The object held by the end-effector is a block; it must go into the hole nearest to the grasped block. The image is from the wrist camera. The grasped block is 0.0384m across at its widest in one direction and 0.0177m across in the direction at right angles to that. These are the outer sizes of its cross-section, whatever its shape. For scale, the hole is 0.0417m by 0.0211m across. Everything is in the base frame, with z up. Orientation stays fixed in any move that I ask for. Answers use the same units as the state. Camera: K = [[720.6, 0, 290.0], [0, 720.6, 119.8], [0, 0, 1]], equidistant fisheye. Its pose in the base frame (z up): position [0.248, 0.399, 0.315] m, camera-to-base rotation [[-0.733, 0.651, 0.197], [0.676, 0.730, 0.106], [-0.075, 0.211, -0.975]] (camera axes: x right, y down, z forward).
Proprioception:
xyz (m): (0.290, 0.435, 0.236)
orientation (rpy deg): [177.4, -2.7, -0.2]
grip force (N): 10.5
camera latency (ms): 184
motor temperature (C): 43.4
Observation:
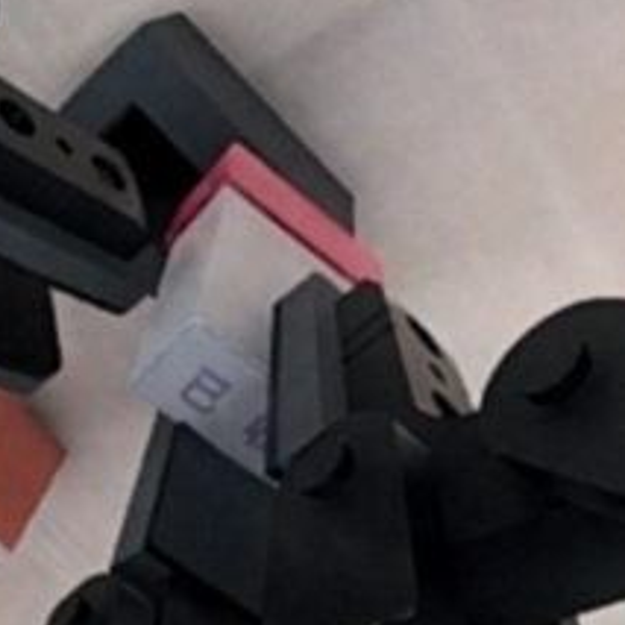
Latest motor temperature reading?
43.4 C
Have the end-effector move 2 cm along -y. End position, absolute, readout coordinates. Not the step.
(0.290, 0.415, 0.236)
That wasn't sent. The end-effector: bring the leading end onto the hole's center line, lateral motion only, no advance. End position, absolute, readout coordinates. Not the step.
(0.310, 0.415, 0.236)
